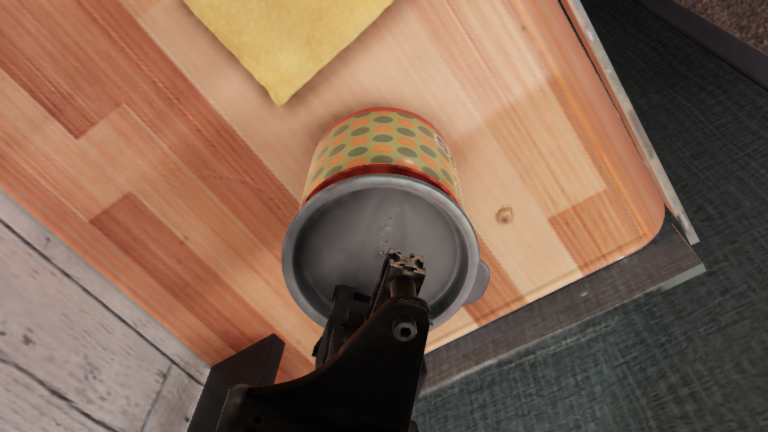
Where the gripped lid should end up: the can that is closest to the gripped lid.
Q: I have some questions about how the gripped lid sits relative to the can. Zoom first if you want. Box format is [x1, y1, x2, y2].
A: [190, 70, 510, 390]
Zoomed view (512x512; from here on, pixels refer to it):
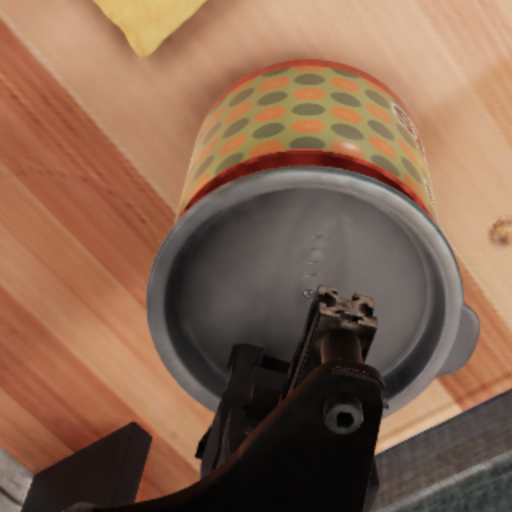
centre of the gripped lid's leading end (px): [305, 297]
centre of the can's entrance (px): [306, 274]
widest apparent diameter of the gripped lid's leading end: 260 px
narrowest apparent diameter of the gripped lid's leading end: 220 px
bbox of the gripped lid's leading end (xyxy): [174, 179, 434, 400]
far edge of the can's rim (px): [303, 378]
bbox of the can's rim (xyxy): [172, 155, 441, 377]
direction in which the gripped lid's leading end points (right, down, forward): [-0.01, -0.47, 0.88]
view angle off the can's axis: 34°
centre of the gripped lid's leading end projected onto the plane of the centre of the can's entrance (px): [306, 264]
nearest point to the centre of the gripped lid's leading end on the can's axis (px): [305, 307]
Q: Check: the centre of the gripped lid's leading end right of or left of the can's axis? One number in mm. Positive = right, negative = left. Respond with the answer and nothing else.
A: -0.1
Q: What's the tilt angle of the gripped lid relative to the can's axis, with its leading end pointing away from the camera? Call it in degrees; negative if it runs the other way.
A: +3
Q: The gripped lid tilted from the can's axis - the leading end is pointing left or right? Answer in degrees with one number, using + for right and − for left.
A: -1
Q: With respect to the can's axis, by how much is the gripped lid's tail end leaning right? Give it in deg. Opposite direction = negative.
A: +1
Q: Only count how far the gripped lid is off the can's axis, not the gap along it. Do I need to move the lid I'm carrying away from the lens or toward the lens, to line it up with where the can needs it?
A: I need to move it away from the lens.
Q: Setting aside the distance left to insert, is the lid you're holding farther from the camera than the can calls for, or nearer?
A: Nearer
